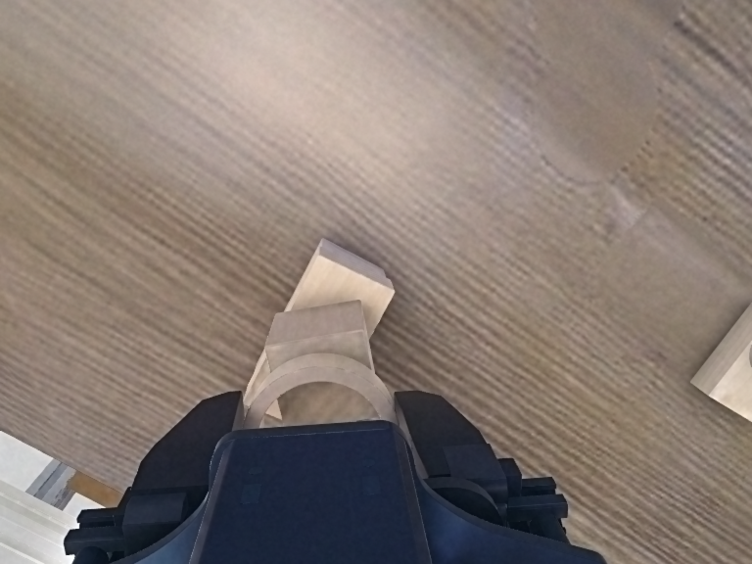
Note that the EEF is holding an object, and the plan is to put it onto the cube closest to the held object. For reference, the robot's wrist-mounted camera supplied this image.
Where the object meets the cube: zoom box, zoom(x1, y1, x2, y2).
zoom(140, 240, 450, 550)
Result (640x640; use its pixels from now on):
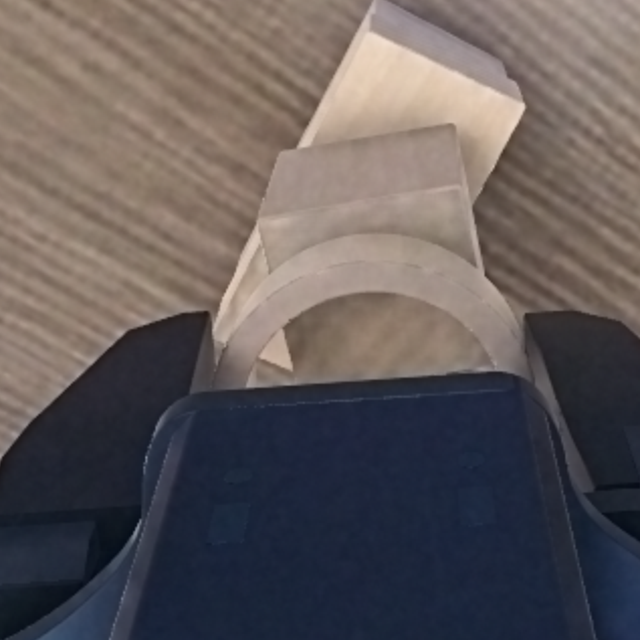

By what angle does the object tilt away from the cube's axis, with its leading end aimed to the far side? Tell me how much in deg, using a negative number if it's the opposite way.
8

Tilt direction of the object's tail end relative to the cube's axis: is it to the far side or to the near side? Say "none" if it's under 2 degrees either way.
Near side

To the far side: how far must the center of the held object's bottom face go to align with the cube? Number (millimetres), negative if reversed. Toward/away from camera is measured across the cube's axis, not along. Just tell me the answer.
-9

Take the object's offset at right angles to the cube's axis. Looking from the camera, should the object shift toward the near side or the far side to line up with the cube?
Near side

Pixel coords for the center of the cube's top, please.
(378, 294)

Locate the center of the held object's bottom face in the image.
(377, 378)

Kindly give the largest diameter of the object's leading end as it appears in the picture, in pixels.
304 px

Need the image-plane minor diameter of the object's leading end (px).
286 px

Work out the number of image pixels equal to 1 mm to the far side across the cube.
6.5

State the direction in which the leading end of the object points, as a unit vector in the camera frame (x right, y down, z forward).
[-0.07, -0.11, 0.99]

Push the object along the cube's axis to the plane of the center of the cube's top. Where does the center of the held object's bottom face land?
(378, 354)

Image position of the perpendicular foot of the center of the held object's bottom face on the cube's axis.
(377, 316)
